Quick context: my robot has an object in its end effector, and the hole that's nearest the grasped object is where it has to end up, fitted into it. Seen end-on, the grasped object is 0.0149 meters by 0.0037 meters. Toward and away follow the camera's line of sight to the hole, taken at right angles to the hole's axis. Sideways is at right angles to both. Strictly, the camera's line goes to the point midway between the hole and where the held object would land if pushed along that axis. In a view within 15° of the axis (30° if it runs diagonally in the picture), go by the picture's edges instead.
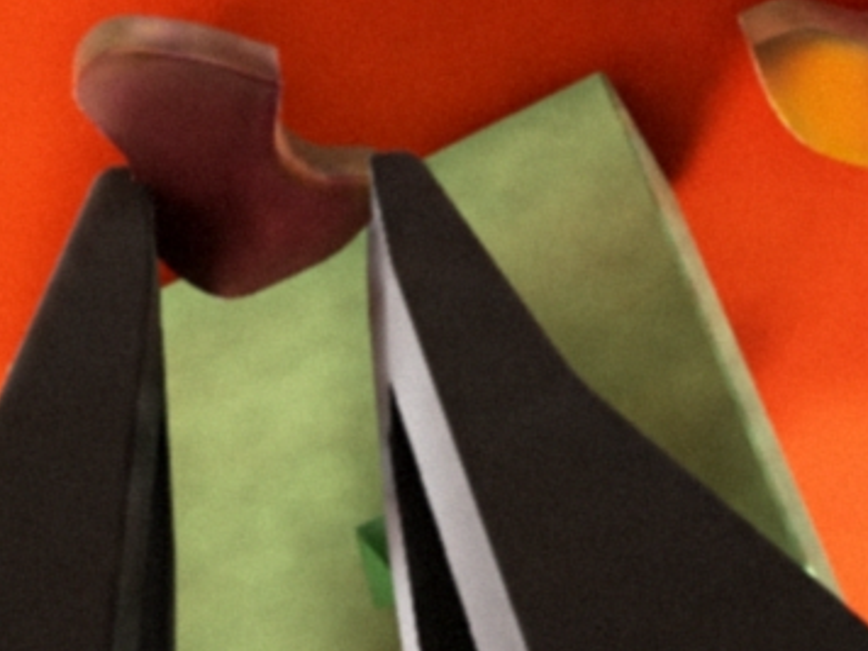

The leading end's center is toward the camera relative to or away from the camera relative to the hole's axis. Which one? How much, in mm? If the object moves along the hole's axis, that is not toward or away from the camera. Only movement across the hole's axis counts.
away, 7 mm
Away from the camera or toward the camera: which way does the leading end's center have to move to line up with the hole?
toward
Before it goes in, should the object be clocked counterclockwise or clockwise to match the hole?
counterclockwise
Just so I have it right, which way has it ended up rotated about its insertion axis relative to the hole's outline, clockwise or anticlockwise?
Clockwise
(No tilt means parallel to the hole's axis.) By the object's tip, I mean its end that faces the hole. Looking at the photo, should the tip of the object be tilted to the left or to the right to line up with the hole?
To the left.
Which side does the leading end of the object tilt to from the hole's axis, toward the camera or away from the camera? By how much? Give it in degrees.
toward, 9.9°
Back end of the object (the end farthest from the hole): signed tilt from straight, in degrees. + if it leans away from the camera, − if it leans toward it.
9.9°
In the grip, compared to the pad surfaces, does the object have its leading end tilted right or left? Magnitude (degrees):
right, 31.0°
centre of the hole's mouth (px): (483, 513)
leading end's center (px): (307, 253)
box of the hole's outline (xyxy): [352, 416, 619, 612]
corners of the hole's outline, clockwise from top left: (352, 529), (589, 416), (619, 497), (375, 612)
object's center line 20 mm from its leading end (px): (127, 47)
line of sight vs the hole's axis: 37.9°
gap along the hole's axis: 24 mm
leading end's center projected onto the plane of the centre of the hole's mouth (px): (451, 440)
